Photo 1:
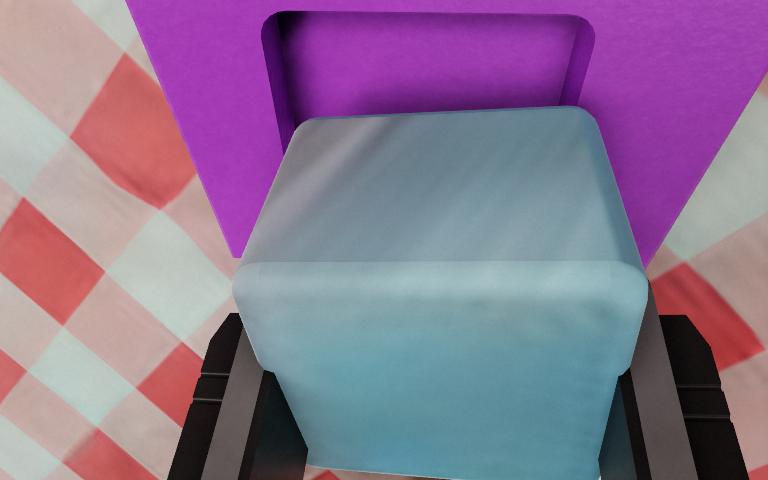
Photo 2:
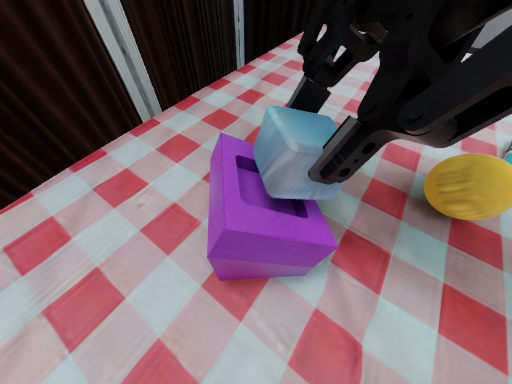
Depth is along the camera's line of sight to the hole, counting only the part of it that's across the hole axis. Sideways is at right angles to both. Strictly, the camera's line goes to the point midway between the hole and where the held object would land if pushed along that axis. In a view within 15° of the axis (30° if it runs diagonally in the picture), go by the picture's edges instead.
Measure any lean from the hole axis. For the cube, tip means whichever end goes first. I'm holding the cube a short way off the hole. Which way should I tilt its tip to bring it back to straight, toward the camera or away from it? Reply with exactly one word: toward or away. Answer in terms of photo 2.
toward
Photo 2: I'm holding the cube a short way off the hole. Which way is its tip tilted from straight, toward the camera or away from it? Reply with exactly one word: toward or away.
away
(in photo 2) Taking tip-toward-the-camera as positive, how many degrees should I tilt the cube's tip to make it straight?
7.7 degrees
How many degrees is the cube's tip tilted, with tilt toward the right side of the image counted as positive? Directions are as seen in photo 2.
7.3°
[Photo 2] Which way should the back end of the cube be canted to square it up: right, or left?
It should be canted right.
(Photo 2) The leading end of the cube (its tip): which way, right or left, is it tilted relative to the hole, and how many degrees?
Right, 7.3°
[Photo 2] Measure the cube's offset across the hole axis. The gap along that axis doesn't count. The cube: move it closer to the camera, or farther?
Closer
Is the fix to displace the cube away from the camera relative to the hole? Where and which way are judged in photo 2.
No
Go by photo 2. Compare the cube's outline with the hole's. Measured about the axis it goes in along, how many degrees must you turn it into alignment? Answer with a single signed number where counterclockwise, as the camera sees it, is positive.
-6.0 degrees
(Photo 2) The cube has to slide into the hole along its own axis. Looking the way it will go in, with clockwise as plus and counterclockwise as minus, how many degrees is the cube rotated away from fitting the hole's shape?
-6.0°
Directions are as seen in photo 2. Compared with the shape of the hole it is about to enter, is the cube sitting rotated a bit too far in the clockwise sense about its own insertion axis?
No
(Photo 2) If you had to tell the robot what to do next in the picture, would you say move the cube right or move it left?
I'd say move it left.
